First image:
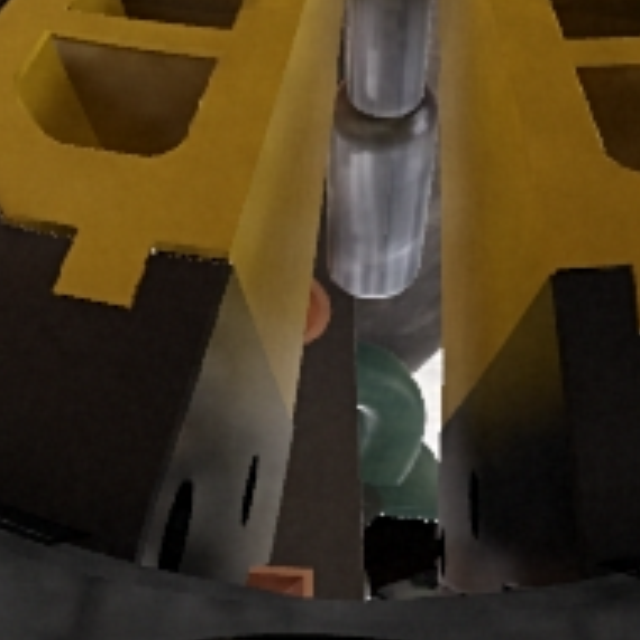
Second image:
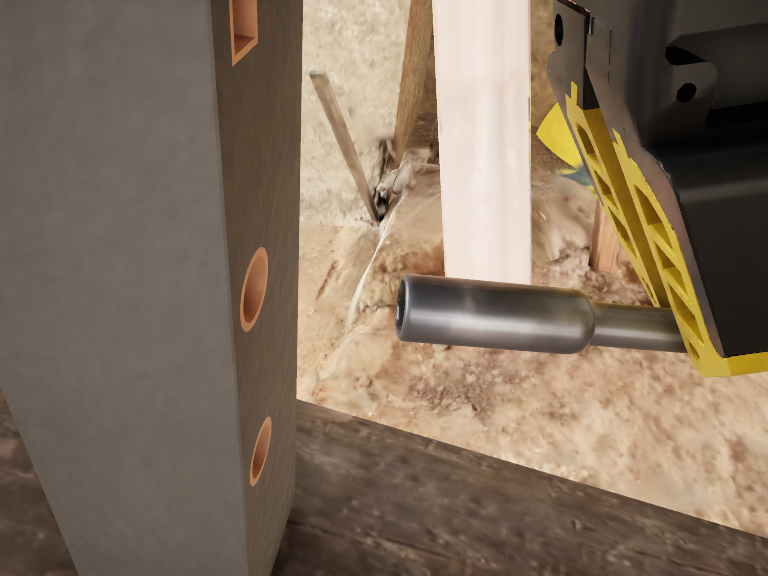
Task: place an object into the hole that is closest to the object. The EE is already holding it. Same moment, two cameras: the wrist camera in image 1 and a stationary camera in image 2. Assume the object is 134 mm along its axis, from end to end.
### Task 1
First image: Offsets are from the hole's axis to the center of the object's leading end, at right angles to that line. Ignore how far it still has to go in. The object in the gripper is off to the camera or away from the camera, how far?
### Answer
To the camera, 7 mm.
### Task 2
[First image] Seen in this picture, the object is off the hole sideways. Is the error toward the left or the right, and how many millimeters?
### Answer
Toward the right, 12 mm
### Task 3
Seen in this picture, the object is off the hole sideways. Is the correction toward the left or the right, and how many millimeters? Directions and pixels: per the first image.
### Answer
Toward the left, 12 mm
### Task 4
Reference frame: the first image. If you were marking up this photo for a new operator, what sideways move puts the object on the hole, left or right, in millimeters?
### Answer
Left, 12 mm
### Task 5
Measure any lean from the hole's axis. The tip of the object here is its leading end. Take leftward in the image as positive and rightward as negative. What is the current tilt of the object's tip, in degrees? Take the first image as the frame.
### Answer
-12°
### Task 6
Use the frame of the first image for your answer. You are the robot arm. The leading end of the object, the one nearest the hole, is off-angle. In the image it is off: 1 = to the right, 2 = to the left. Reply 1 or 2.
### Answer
1
